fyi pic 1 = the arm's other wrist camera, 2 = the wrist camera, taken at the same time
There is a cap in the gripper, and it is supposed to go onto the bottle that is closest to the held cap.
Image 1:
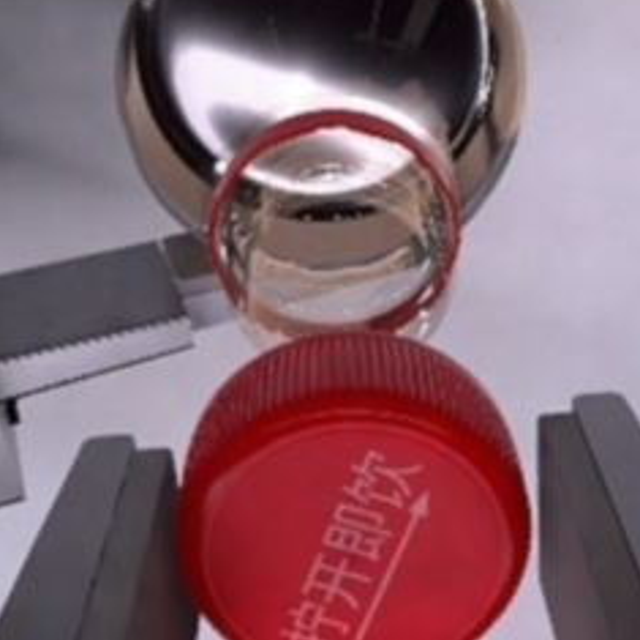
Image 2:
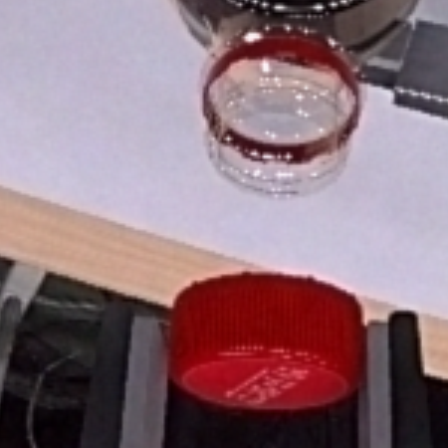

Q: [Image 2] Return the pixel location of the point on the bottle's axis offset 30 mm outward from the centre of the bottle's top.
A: (267, 298)

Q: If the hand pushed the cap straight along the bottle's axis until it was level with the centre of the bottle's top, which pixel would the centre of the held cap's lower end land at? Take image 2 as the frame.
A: (279, 155)

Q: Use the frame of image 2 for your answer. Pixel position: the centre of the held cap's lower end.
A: (268, 309)

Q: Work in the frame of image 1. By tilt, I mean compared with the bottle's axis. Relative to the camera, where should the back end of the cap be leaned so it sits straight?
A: Away from the camera

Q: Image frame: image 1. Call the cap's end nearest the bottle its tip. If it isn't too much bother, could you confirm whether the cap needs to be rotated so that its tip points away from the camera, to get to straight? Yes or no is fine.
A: No

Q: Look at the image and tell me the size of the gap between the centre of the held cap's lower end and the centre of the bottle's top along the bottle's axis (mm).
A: 32 mm

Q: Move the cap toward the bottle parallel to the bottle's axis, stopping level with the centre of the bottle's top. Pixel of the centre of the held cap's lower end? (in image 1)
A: (337, 295)

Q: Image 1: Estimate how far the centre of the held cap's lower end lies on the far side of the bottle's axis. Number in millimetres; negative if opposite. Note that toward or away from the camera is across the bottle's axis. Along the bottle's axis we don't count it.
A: 0

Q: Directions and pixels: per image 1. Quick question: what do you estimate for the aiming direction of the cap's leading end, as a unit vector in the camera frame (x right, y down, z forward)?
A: [-0.05, -0.48, 0.87]

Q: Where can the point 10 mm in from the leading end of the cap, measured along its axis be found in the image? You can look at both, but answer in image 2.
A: (265, 370)

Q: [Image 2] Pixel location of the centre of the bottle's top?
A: (277, 156)

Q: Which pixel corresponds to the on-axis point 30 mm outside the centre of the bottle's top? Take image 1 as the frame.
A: (352, 457)

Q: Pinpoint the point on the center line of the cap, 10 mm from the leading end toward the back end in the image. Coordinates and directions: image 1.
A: (354, 539)

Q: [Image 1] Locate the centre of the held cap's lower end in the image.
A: (352, 477)

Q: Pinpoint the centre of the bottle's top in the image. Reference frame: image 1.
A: (339, 291)

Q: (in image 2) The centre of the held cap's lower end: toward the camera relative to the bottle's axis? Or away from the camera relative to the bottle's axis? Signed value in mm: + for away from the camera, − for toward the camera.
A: -1
